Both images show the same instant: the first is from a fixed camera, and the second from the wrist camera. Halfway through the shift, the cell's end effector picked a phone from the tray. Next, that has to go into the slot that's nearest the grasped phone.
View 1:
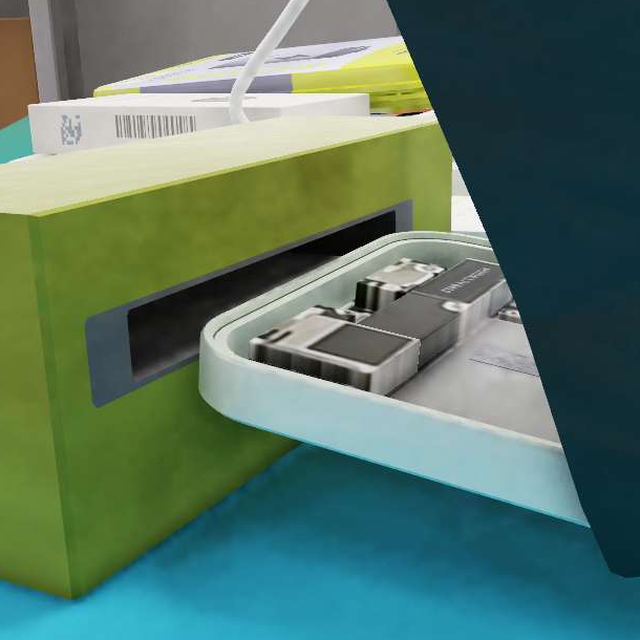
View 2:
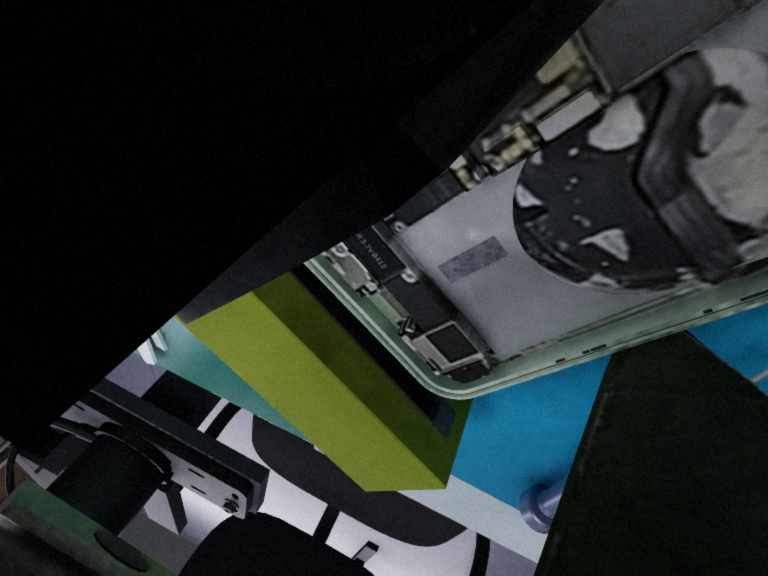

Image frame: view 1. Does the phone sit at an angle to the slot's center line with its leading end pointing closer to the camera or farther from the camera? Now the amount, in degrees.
3° closer

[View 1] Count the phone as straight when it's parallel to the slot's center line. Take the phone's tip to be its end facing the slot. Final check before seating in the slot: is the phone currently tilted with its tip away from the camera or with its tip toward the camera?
It is tilted with its tip 3° toward the camera.

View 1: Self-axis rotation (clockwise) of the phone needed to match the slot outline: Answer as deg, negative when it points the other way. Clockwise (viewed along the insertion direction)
1

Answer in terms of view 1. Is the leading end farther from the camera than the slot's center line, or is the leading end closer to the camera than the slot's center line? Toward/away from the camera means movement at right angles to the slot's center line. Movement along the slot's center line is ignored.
Farther

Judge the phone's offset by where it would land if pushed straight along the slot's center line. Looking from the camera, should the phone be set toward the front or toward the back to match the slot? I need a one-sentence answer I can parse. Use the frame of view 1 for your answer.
It should be set toward the front.
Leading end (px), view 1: (307, 294)
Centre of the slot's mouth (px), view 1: (289, 280)
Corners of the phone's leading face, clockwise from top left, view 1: (190, 325), (394, 229), (389, 273), (188, 382)
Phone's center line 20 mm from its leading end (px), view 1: (438, 325)
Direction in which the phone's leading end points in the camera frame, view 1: [-0.88, -0.24, 0.42]
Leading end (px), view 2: (367, 317)
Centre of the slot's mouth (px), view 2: (361, 327)
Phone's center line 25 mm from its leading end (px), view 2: (438, 280)
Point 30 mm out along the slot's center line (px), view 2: (444, 294)
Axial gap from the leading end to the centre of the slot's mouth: 2 mm
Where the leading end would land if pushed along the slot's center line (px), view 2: (361, 320)
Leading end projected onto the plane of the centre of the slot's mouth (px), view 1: (293, 293)
